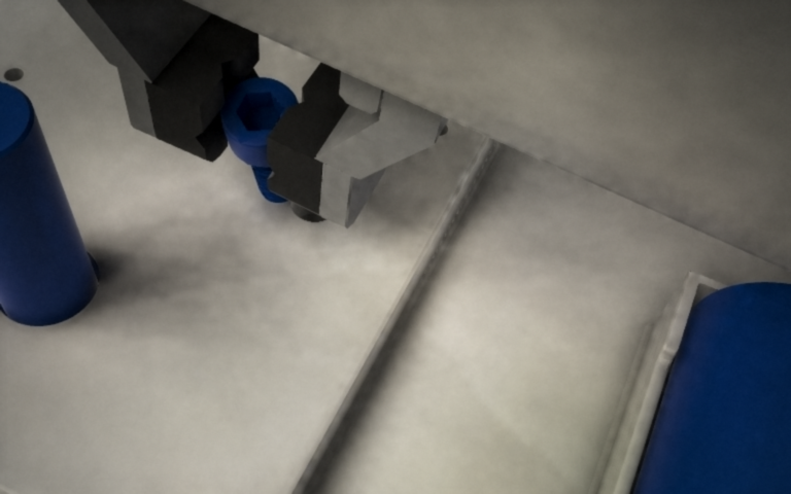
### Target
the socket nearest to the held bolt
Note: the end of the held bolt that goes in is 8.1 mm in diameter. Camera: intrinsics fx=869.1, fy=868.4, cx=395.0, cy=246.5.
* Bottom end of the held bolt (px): [279, 183]
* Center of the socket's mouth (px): [315, 202]
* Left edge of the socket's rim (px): [291, 202]
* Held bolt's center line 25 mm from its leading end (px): [262, 120]
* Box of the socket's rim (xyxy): [291, 184, 338, 221]
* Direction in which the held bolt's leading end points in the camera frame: [-0.01, 0.34, 0.94]
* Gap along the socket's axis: 2.0 mm
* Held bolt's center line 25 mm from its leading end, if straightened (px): [275, 88]
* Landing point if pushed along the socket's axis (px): [280, 189]
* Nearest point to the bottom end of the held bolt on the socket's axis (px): [315, 196]
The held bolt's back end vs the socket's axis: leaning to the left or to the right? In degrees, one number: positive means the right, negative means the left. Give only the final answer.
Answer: -5
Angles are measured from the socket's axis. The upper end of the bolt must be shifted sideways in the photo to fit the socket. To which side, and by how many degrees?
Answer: Right, 5°
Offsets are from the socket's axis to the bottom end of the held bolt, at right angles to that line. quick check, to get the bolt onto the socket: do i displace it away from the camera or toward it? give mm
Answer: toward the camera, 3.2 mm
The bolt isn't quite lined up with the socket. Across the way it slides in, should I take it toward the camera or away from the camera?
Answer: toward
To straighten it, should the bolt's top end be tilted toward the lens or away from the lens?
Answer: Away from the lens, 15 degrees.
